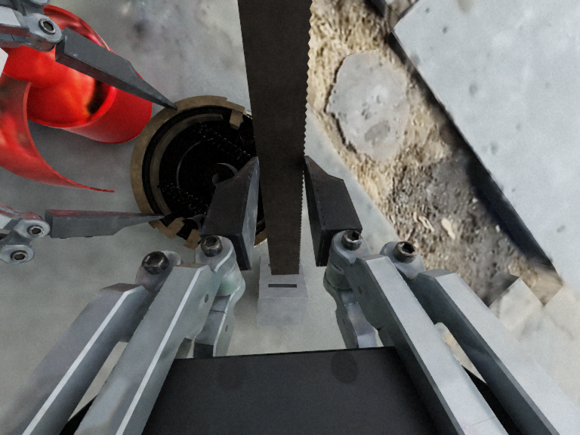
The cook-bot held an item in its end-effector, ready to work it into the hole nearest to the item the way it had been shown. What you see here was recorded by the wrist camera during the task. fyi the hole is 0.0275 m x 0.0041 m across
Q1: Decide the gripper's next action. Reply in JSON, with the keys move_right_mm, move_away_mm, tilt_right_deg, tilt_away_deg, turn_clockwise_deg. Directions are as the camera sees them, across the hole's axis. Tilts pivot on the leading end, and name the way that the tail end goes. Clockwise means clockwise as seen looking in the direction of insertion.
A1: {"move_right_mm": -0.9, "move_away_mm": 2.6, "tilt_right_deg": 6, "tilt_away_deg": 13, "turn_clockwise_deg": -2}
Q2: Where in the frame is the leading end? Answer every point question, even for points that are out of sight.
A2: (285, 273)
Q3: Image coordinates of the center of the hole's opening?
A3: (282, 285)
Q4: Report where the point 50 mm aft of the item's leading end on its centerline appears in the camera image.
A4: (284, 237)
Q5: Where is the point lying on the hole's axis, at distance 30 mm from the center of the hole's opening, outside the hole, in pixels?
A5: (286, 262)
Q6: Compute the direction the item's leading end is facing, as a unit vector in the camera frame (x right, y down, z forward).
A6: [0.00, 0.73, 0.69]
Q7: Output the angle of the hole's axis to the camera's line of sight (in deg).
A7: 41°
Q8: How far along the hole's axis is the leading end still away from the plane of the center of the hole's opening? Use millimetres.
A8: 18.7 mm
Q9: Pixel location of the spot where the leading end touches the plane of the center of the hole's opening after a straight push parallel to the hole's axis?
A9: (283, 287)
